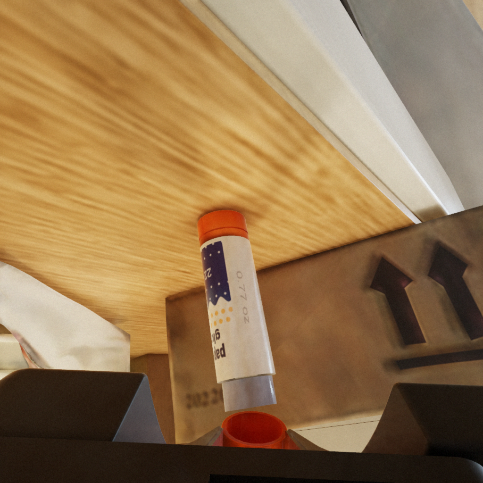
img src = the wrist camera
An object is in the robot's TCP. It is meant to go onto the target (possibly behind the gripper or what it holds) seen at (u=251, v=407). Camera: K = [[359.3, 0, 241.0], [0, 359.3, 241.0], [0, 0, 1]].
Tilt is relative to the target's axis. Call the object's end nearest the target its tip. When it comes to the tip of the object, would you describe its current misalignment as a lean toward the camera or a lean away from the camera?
Toward
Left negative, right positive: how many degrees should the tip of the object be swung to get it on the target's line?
-11°
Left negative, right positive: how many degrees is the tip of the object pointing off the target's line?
11°
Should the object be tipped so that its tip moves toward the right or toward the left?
Its tip should move toward the left.
